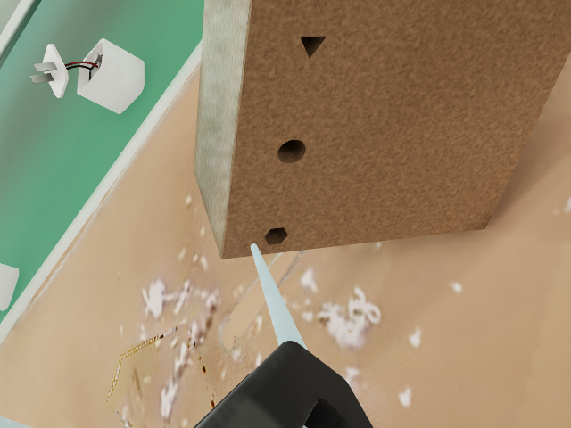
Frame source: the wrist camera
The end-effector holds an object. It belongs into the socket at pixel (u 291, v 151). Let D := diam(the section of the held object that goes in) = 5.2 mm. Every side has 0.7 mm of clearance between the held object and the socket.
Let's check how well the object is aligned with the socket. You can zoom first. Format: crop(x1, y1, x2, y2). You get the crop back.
crop(60, 100, 380, 420)
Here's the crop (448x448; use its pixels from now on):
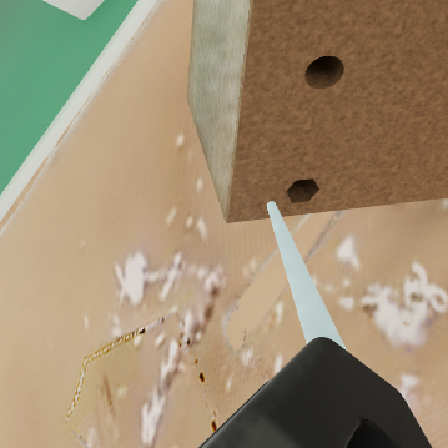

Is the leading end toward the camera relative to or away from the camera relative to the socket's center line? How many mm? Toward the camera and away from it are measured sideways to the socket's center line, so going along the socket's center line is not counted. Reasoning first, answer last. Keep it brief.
Leading end at x=270, y=204, socket at x=324, y=72
Gap along the axis ≈ 14.3 mm
Pushed straight in, it lands at x=249, y=145
Its miss has a component of 37.7 px away from the camera
Scale that way ≈ 4.42 px/mm
Offset = 37.7 / 4.42 = 8.5 mm
Answer: 8.5 mm away

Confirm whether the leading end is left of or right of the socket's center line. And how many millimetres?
16.2 mm left

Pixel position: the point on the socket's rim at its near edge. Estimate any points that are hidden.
x=319, y=57

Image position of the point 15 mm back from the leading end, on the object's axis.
x=297, y=274

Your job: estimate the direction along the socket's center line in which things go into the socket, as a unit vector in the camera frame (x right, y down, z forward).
[-0.29, -0.67, 0.69]

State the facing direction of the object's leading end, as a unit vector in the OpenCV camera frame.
[-0.30, -0.65, 0.70]

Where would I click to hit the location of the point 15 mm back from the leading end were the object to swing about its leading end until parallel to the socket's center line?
x=297, y=275

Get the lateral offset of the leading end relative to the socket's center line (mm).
18.4
